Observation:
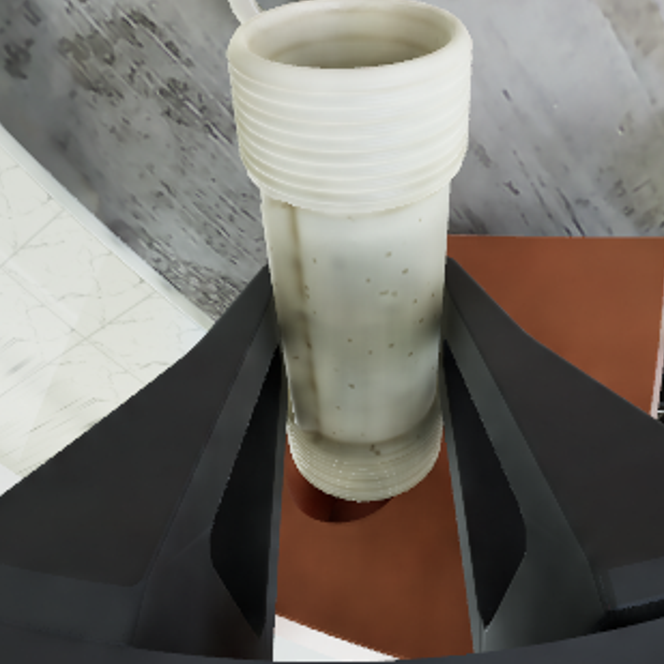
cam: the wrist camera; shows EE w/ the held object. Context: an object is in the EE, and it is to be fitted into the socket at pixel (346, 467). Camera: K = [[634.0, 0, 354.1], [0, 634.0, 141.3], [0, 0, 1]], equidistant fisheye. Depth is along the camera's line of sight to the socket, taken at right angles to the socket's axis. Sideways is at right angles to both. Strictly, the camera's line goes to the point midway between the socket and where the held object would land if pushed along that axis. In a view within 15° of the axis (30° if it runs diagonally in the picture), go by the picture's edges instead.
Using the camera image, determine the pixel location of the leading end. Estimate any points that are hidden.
[365, 441]
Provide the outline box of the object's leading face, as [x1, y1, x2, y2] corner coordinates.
[291, 385, 439, 504]
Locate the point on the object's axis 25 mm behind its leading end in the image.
[362, 364]
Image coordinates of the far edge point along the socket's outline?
[322, 426]
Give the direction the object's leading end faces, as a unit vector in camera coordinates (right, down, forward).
[0.03, 0.87, 0.49]
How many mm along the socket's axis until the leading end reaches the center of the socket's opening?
33 mm
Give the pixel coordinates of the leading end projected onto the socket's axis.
[301, 394]
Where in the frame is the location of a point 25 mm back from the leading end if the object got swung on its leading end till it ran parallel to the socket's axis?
[325, 367]
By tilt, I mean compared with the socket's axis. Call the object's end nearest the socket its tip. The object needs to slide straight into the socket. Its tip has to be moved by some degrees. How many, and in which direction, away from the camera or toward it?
7 degrees, toward the camera.
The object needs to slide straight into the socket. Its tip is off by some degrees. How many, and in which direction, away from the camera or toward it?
7 degrees, away from the camera.
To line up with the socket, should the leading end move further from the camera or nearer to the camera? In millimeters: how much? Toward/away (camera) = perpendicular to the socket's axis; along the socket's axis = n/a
21 mm further
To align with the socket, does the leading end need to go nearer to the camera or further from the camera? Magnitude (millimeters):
21 mm further
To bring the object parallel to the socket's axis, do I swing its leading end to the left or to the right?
Right
